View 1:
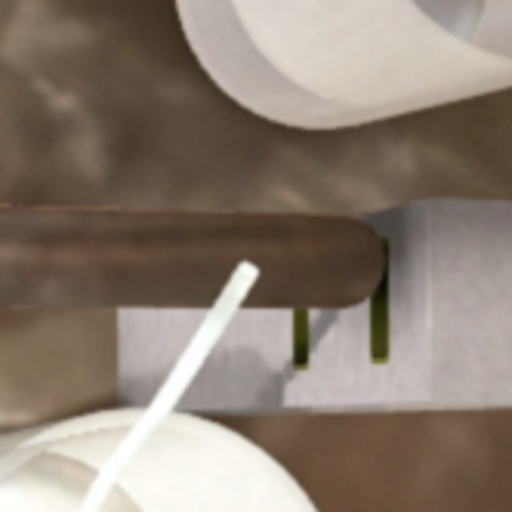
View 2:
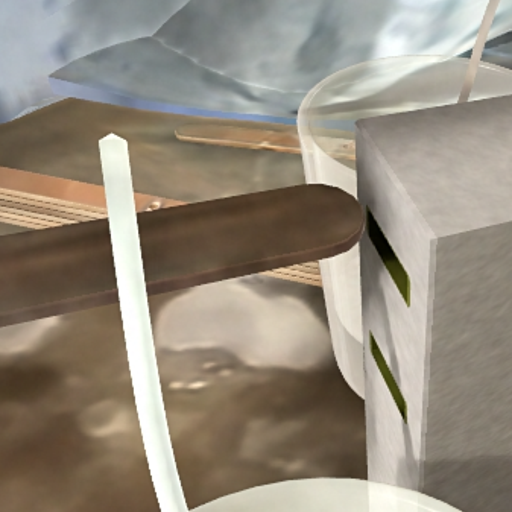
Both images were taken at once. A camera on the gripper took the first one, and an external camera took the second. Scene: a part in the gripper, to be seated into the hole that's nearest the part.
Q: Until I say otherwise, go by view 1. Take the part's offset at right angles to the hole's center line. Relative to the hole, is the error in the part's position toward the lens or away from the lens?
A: Toward the lens

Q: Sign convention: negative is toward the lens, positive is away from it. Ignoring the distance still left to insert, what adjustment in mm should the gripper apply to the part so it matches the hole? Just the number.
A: 3

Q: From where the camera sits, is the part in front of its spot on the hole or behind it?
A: in front

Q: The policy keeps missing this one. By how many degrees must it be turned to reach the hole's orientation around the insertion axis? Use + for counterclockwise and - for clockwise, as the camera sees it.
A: 7°

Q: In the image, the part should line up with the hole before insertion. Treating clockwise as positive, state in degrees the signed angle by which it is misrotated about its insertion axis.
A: +7°

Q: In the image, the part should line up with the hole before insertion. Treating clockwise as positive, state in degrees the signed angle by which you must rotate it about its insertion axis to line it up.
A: -7°

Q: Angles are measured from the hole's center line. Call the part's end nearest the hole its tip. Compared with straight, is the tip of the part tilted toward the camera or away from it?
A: The tip is tilted 2° away from the camera.

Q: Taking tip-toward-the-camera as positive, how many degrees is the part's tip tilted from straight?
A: -2 degrees

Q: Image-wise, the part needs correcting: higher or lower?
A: Lower

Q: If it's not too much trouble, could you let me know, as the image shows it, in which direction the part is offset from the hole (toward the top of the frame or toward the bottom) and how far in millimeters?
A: Toward the top of the frame, 5 mm

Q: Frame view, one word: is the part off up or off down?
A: up
